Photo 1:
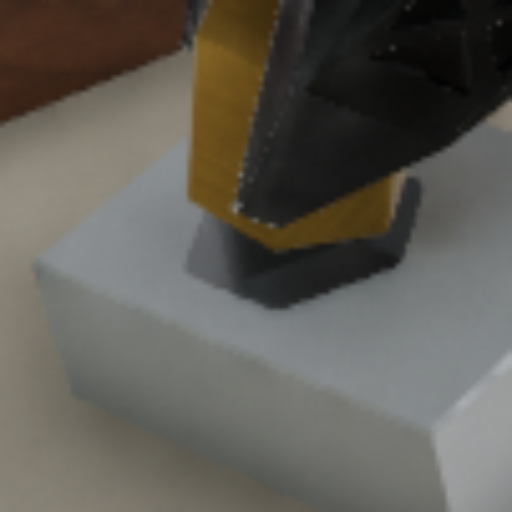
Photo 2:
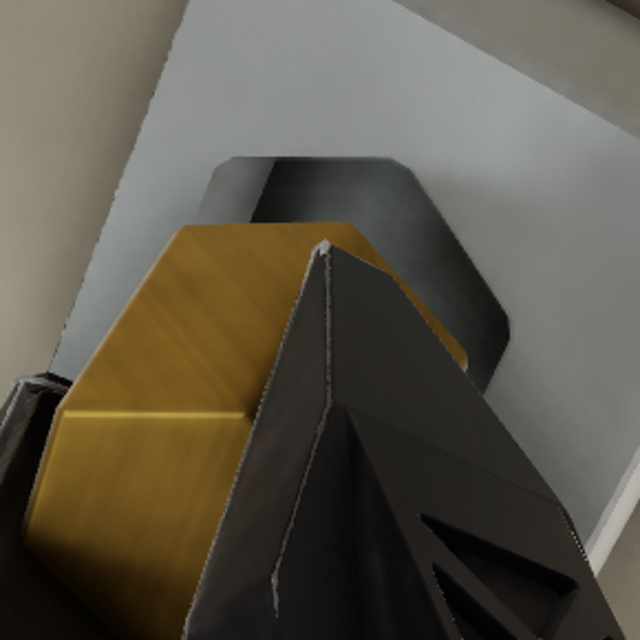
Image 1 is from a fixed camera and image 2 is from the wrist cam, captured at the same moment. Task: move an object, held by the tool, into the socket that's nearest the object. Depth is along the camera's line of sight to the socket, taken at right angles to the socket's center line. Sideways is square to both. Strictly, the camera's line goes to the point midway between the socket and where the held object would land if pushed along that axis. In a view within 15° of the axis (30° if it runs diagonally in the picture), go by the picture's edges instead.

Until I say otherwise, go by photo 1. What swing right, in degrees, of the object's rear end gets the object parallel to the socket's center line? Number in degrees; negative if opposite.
-15
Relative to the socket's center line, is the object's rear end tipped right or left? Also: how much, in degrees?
15° right
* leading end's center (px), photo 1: [297, 187]
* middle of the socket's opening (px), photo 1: [304, 227]
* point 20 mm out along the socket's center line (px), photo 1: [262, 62]
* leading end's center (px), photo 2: [302, 350]
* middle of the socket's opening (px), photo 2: [330, 321]
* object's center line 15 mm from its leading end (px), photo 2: [222, 496]
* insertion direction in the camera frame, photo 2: [0.35, -0.34, 0.87]
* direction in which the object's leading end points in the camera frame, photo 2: [0.26, -0.57, 0.78]
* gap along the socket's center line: 4.8 mm
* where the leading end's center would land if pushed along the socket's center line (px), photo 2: [332, 325]
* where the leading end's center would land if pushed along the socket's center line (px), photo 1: [307, 226]
